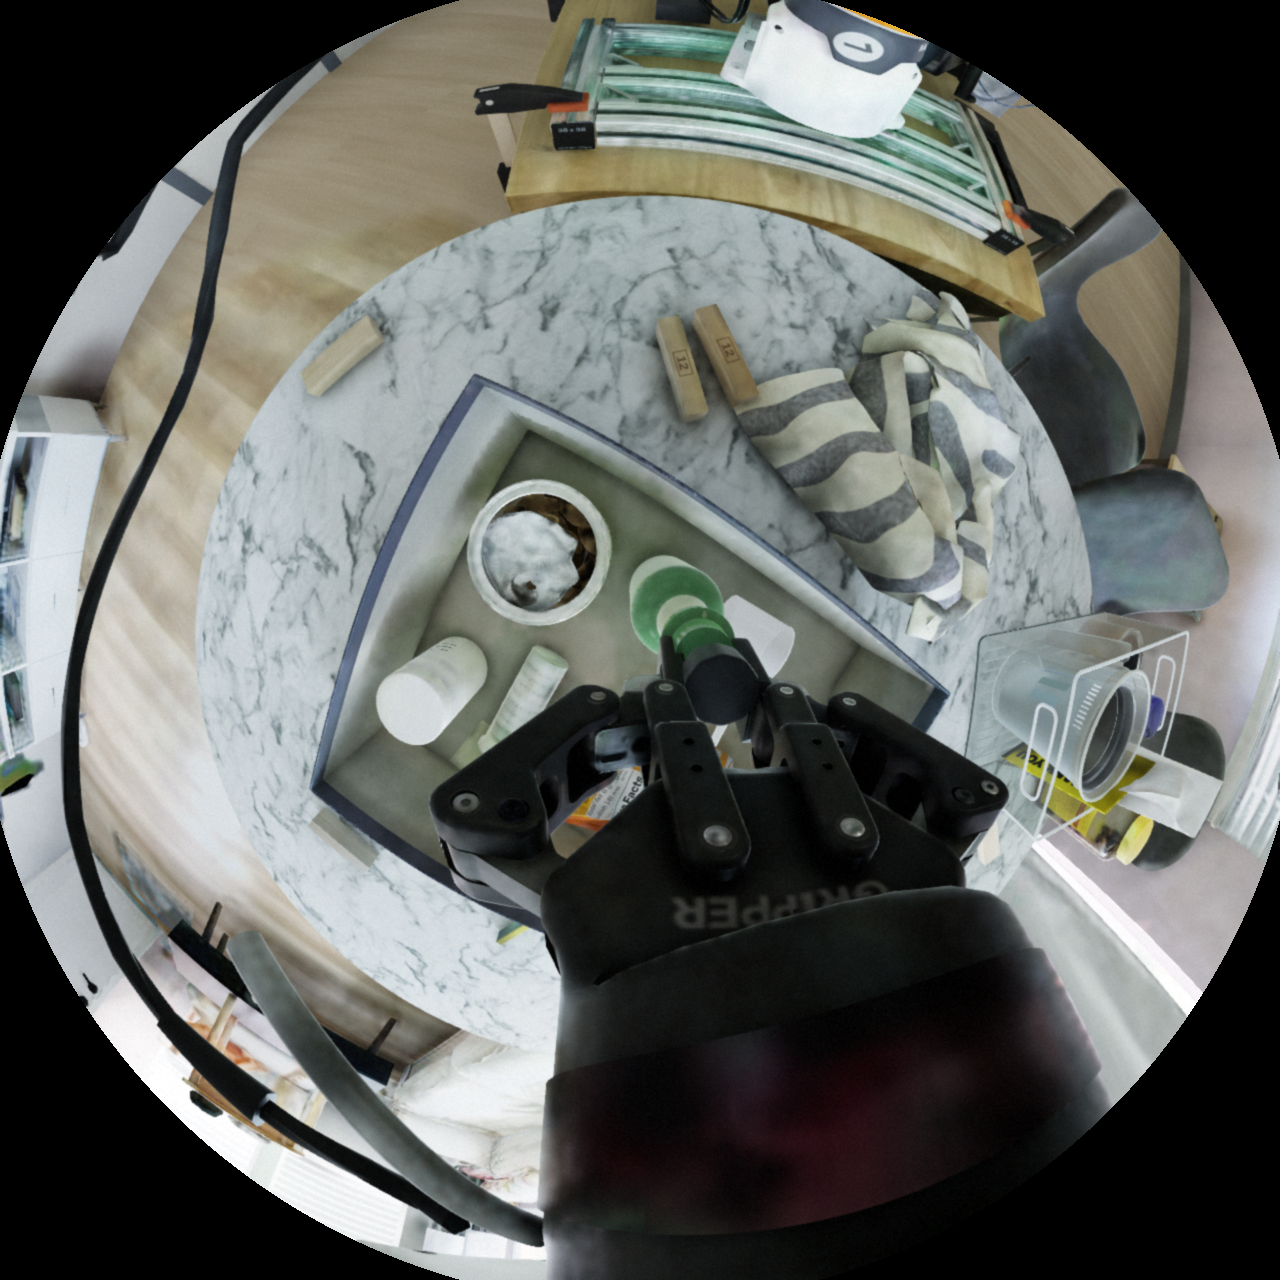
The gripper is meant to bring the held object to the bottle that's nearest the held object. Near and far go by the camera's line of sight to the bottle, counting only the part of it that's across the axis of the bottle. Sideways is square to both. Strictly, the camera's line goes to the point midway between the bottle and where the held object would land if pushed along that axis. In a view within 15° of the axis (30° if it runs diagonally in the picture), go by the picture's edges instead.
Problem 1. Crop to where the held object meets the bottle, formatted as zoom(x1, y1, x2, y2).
zoom(630, 570, 780, 720)
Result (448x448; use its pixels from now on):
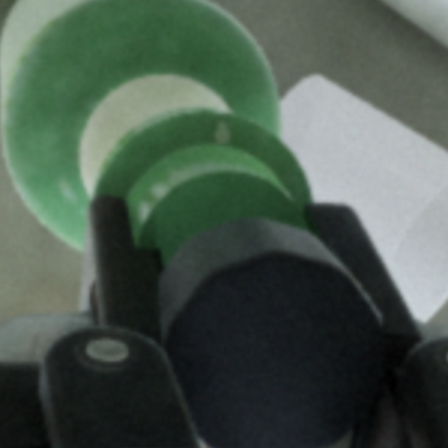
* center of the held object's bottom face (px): [250, 317]

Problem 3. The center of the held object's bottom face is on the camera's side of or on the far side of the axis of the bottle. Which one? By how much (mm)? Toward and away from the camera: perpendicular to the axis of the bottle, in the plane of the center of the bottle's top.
5 mm to the far side

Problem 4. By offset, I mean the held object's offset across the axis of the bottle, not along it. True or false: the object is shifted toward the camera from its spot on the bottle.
False
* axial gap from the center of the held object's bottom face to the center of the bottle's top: 6 mm
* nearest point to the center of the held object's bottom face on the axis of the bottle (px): [233, 275]
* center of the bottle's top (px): [224, 259]
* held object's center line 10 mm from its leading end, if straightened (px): [267, 348]
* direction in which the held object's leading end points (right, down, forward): [-0.01, -0.24, 0.97]
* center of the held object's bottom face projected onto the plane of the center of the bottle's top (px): [240, 300]
